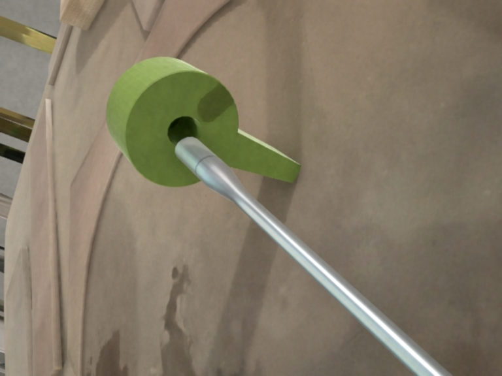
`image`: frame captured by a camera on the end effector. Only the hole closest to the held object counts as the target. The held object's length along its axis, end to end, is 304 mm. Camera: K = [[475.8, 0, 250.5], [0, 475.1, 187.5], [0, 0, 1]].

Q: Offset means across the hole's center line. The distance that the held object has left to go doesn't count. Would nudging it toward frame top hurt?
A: No

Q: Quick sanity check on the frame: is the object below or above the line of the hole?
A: Below

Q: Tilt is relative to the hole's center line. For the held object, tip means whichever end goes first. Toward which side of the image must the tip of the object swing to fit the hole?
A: Right

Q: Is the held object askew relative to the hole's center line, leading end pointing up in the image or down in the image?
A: Up
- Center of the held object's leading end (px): (188, 148)
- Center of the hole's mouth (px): (185, 131)
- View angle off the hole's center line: 29°
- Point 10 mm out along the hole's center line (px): (192, 138)
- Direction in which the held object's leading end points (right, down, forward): [-0.58, -0.50, 0.65]
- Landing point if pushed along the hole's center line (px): (177, 139)
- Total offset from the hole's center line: 5.5 mm
